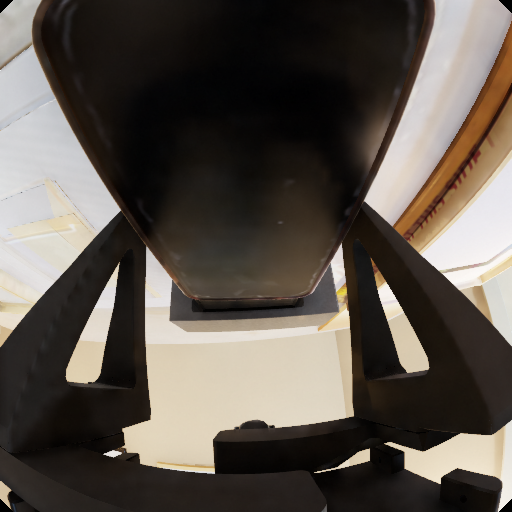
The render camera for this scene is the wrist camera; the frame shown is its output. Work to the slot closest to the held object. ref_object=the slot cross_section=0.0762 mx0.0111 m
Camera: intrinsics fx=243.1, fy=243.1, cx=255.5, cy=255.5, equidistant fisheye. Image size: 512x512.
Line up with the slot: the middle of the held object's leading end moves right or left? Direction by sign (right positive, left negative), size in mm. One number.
-1.9
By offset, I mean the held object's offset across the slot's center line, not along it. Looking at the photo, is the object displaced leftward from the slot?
No
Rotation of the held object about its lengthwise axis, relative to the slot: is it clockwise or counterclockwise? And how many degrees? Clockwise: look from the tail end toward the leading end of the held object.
2 degrees clockwise
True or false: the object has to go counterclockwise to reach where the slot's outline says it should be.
True.
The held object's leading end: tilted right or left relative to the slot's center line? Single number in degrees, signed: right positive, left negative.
0
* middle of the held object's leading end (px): [249, 294]
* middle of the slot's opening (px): [247, 302]
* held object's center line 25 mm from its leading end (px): [247, 278]
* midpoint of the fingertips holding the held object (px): [240, 208]
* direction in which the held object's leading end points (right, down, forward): [0.01, 0.47, 0.88]
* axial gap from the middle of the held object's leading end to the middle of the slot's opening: 17.7 mm
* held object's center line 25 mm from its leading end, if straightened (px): [247, 278]
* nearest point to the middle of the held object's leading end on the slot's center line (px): [246, 294]
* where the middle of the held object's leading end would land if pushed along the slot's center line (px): [250, 302]
